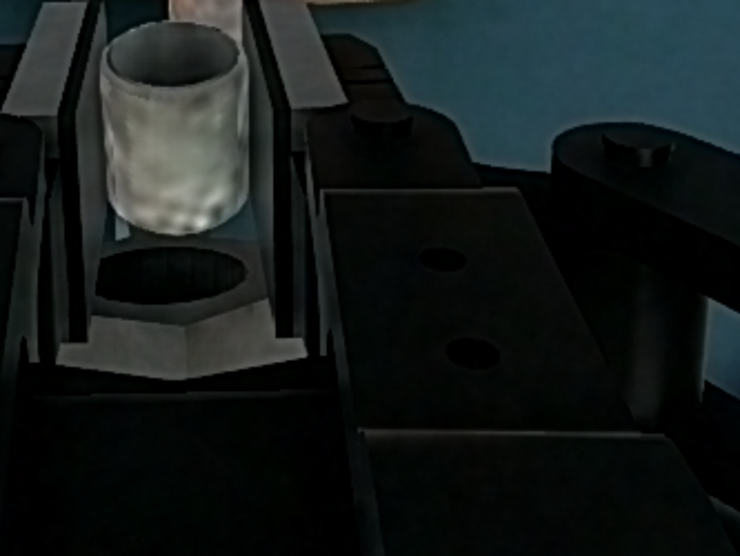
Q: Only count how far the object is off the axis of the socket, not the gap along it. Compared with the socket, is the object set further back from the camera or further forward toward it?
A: Further back
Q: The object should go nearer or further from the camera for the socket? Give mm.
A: Nearer, 5 mm.
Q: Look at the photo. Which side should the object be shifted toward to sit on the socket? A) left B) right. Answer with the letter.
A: A
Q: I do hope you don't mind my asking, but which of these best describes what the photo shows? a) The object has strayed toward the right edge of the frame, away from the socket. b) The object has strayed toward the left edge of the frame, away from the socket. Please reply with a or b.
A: a
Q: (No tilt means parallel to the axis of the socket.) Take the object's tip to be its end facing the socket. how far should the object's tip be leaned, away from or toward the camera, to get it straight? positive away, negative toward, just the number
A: -22°
